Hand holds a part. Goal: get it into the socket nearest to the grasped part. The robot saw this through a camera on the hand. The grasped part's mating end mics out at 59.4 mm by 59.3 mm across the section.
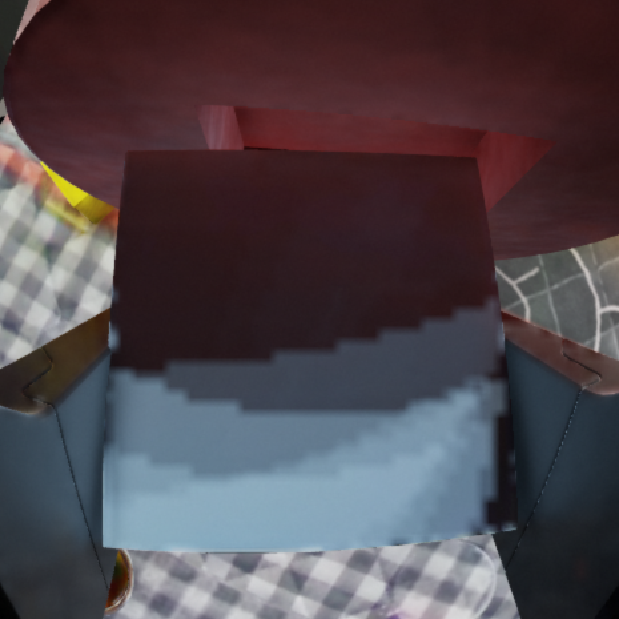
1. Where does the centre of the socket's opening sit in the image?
(362, 184)
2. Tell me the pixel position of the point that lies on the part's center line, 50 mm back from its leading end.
(298, 470)
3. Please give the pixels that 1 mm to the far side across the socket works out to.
1.8
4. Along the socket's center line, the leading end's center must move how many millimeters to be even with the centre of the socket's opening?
8.1 mm
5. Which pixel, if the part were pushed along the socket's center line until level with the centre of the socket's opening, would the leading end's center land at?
(296, 186)
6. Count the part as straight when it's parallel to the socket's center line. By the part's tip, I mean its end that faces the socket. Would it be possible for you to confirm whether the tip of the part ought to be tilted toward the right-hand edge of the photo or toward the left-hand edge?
It ought to be tilted toward the right-hand edge.
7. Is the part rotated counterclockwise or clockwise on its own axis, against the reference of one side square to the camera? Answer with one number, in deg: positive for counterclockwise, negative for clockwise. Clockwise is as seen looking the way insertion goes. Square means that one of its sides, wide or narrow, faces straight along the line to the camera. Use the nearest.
-5
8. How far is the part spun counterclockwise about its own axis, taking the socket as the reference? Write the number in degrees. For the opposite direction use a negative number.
-5
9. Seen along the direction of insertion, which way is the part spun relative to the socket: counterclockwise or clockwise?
It's spun clockwise.
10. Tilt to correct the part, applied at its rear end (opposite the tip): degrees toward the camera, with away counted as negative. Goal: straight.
-7°
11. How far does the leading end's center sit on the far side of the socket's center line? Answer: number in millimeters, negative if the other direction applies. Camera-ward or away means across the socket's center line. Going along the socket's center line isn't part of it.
3.9
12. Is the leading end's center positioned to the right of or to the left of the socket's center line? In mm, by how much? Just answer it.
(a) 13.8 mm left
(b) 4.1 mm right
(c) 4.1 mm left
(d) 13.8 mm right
a
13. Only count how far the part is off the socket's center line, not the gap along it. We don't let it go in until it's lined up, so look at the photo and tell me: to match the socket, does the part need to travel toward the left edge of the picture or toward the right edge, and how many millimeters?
Toward the right edge, 13.8 mm
